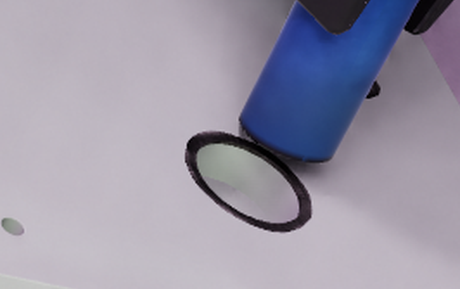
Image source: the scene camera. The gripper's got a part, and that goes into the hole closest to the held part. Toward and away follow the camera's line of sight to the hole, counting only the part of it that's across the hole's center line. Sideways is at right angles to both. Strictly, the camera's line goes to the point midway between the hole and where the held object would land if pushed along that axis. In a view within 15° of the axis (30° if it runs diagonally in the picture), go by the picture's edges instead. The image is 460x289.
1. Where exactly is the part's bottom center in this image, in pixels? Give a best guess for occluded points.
(284, 138)
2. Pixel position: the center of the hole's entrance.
(249, 180)
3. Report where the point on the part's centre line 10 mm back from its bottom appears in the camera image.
(312, 84)
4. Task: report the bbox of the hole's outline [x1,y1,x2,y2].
[196, 140, 300, 222]
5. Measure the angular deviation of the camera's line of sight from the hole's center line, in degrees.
59.7
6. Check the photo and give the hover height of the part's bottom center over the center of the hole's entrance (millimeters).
2
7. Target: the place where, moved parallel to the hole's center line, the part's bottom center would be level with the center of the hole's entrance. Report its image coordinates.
(276, 148)
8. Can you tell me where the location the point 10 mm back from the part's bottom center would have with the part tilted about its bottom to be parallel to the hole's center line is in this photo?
(320, 91)
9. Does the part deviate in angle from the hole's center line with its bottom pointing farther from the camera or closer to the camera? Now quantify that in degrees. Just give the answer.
5.5° closer
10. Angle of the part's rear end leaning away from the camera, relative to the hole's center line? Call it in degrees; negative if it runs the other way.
5.5
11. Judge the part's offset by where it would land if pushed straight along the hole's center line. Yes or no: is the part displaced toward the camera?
No
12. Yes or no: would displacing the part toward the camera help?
Yes
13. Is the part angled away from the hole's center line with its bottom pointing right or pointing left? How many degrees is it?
8.9° right
